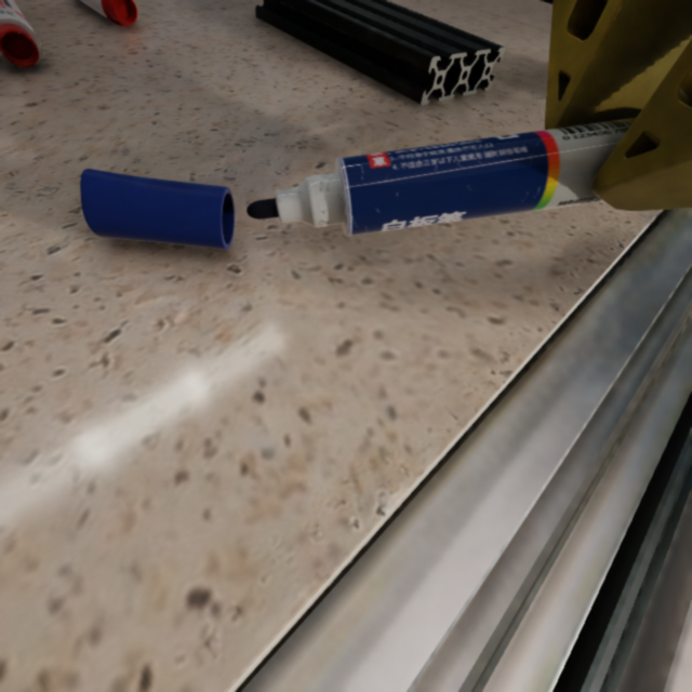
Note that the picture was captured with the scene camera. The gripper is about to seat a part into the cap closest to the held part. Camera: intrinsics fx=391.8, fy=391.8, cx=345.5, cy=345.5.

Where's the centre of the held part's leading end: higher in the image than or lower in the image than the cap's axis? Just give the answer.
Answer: Higher
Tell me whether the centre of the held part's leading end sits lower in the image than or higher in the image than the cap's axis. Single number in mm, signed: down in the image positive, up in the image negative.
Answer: -2.3
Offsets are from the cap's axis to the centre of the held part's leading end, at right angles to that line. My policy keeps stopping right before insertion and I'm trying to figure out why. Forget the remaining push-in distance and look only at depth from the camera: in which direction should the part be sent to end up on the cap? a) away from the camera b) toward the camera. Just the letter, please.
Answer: a
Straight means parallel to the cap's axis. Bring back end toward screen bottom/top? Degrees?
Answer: Toward screen bottom, 13°
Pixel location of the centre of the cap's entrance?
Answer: (228, 219)
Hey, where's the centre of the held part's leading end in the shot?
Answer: (246, 211)
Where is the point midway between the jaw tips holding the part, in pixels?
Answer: (580, 180)
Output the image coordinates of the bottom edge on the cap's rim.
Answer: (227, 244)
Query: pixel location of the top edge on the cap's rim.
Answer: (228, 193)
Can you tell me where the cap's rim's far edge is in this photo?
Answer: (233, 219)
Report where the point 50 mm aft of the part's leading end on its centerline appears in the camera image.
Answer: (442, 185)
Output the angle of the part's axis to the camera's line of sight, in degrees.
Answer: 83°
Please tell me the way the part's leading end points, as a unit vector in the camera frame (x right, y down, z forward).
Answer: [-0.99, 0.16, -0.07]
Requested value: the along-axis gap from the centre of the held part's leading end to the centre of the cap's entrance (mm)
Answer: 5.3 mm
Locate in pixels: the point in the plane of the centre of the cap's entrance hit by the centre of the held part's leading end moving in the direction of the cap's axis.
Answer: (224, 209)
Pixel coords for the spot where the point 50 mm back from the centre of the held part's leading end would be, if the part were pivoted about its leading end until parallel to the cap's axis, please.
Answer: (443, 232)
